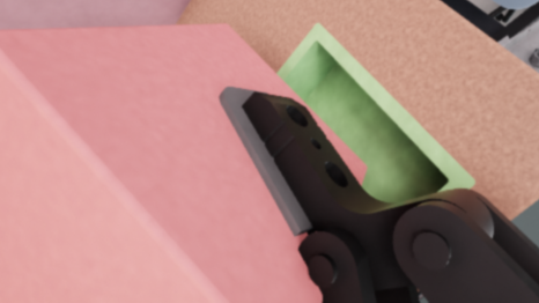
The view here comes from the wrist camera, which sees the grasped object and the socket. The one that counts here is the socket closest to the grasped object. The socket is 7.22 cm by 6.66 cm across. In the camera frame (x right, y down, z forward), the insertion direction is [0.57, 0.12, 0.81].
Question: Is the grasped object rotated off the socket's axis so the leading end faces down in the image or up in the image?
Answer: up
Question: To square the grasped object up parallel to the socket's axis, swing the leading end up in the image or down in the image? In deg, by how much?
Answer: down, 21°
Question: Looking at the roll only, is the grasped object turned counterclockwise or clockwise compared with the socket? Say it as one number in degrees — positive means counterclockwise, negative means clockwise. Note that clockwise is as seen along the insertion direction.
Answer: -4
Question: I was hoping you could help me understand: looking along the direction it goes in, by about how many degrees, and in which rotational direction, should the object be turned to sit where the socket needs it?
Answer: 4° counterclockwise
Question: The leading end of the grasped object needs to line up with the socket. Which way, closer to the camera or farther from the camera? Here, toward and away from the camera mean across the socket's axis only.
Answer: closer
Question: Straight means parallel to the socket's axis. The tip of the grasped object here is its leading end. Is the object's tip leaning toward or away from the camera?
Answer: It's leaning away from the camera.
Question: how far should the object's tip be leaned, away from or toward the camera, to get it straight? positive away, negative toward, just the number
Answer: -14°
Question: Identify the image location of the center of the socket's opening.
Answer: (306, 172)
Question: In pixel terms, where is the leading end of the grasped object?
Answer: (232, 159)
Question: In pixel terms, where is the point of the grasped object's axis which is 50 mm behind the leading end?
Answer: (128, 239)
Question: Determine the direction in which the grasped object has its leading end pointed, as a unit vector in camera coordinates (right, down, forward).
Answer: [0.31, -0.20, 0.93]
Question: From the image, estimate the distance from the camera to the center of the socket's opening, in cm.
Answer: 13.3 cm
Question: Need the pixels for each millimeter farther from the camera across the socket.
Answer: 2.3
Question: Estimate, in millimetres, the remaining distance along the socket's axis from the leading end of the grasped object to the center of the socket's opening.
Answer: 16 mm
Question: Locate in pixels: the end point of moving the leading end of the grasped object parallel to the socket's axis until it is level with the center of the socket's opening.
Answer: (262, 158)
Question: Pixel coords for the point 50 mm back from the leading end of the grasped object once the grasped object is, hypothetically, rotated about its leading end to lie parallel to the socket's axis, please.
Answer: (86, 164)
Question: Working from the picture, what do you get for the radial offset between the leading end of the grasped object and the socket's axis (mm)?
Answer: 22 mm
